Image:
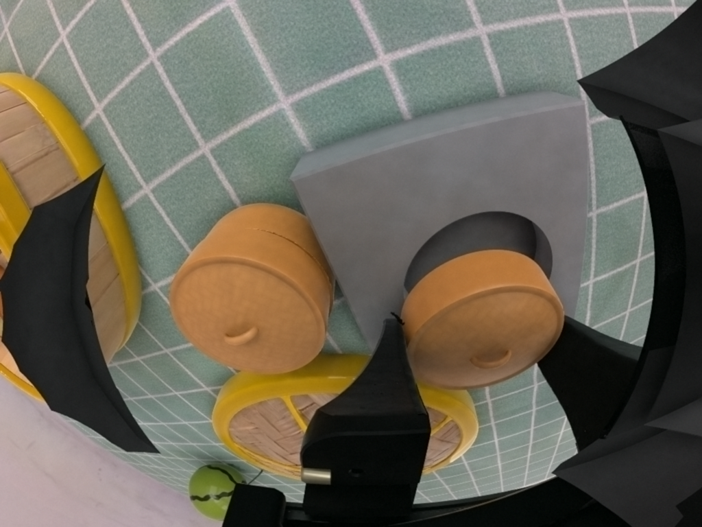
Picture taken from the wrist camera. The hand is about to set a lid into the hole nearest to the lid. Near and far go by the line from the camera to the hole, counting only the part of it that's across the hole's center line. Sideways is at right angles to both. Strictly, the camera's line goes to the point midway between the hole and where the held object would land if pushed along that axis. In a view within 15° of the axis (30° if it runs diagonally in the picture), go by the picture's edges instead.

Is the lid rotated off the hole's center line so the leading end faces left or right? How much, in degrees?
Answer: right, 2 degrees
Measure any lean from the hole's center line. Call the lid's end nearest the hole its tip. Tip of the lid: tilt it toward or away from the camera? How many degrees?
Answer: Away, 3°
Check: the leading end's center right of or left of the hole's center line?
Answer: left
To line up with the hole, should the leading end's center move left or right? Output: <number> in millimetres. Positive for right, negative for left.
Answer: 6
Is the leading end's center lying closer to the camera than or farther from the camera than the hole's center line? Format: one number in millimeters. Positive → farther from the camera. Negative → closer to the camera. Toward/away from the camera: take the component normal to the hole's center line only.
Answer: 8
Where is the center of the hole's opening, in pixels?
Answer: [482, 284]
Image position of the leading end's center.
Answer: [476, 312]
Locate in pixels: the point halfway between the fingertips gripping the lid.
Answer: [473, 332]
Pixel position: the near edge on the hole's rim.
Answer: [455, 220]
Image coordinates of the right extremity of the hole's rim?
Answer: [551, 250]
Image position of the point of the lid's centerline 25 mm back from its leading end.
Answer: [493, 364]
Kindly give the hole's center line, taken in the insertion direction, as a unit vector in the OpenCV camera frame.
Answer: [0.02, -0.57, 0.82]
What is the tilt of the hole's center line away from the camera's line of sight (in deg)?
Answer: 43 degrees
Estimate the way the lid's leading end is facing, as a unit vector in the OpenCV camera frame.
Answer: [0.02, -0.62, 0.78]
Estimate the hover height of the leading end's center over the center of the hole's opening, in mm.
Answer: 5 mm
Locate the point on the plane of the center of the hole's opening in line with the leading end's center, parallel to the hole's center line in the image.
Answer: [473, 303]
